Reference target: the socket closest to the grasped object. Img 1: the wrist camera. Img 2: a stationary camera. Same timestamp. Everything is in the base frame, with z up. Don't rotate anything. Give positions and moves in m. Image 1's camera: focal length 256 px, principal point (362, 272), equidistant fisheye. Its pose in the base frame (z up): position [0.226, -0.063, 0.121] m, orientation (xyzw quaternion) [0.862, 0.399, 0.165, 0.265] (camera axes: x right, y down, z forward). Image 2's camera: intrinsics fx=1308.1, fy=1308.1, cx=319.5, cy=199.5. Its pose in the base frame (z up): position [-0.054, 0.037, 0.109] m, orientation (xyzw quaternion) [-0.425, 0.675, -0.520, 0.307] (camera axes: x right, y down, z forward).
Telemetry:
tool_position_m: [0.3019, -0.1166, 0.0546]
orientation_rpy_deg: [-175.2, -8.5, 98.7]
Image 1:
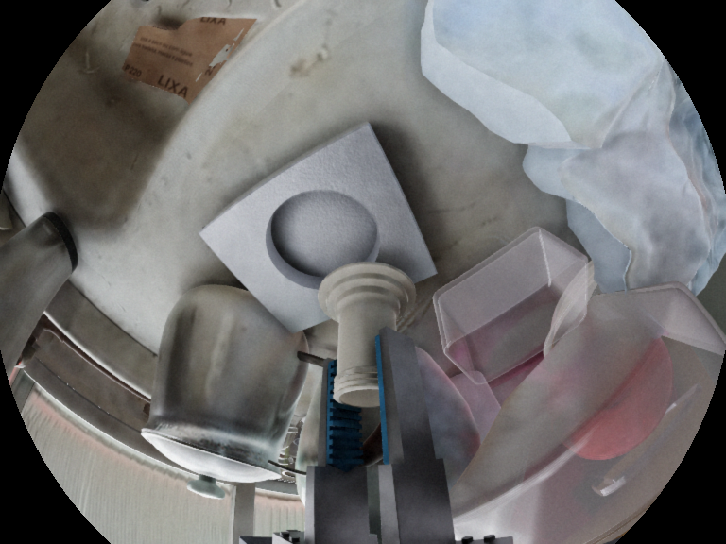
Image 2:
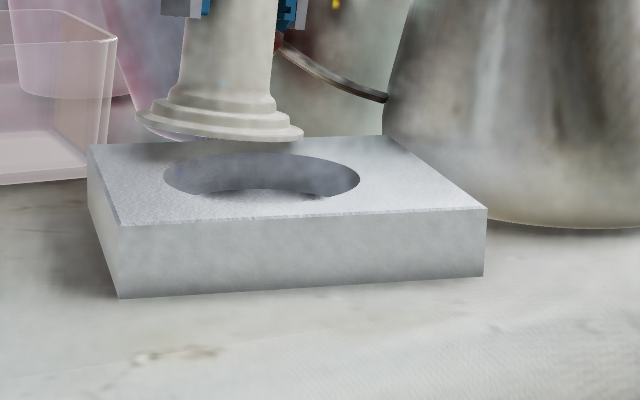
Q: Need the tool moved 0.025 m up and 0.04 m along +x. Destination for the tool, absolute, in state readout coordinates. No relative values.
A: [0.3419, -0.1166, 0.0796]
